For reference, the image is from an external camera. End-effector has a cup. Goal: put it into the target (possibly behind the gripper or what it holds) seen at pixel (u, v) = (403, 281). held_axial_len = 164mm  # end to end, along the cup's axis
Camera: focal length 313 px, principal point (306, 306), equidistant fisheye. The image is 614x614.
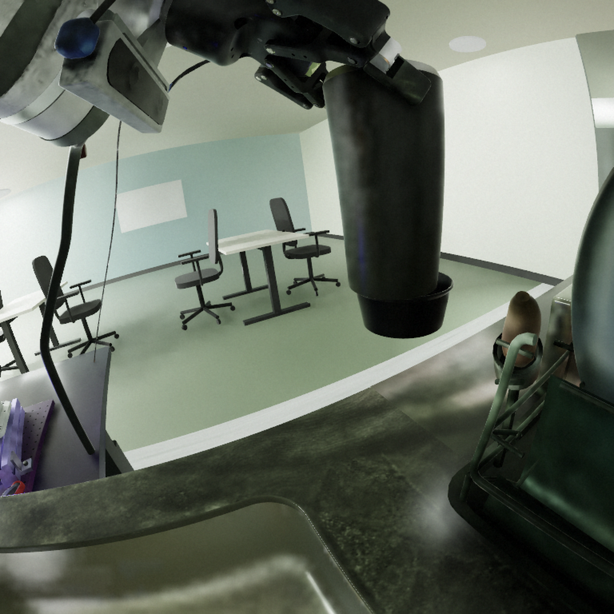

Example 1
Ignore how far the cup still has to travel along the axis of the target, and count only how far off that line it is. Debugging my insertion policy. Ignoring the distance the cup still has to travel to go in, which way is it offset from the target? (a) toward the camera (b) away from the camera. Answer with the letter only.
a
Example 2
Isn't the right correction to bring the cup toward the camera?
No
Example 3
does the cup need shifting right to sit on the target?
yes
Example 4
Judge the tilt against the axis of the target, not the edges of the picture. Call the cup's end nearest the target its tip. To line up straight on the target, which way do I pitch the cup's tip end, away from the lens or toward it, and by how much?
Toward the lens, 3°
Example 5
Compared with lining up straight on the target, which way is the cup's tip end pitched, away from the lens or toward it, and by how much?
Away from the lens, 3°
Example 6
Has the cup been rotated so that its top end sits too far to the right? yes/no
yes
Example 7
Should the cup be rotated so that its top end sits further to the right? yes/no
no
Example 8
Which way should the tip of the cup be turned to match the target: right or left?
Right
